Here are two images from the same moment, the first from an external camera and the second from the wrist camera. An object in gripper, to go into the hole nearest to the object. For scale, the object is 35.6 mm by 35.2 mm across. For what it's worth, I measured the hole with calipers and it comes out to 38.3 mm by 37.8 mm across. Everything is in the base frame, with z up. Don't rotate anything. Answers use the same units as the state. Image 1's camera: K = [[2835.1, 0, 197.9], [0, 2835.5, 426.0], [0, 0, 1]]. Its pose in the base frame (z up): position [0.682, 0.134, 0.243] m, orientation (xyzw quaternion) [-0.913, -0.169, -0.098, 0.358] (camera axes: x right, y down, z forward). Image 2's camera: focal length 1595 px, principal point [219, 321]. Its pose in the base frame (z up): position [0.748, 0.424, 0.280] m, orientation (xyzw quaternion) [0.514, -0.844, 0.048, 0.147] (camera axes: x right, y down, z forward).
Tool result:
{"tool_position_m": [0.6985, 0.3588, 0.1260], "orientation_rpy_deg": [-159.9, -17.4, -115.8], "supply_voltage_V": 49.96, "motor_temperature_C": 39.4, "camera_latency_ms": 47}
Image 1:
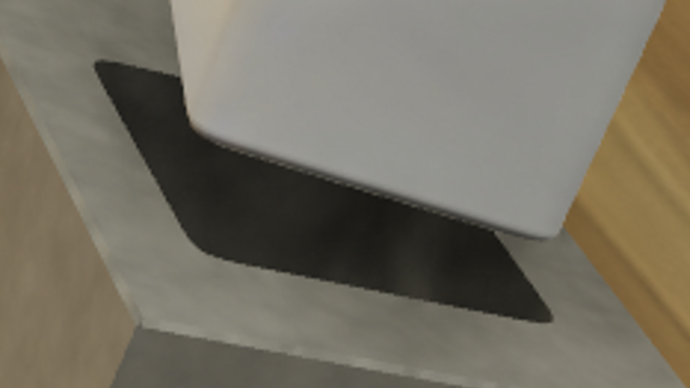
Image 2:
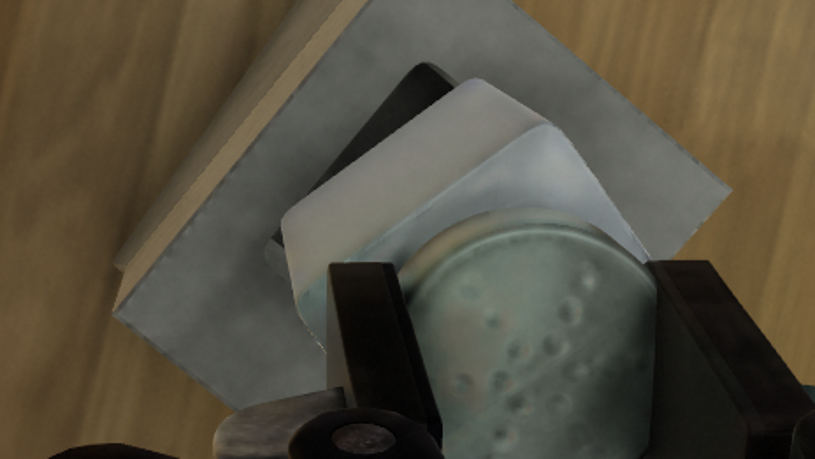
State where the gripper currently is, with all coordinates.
[0.6985, 0.3588, 0.1260]
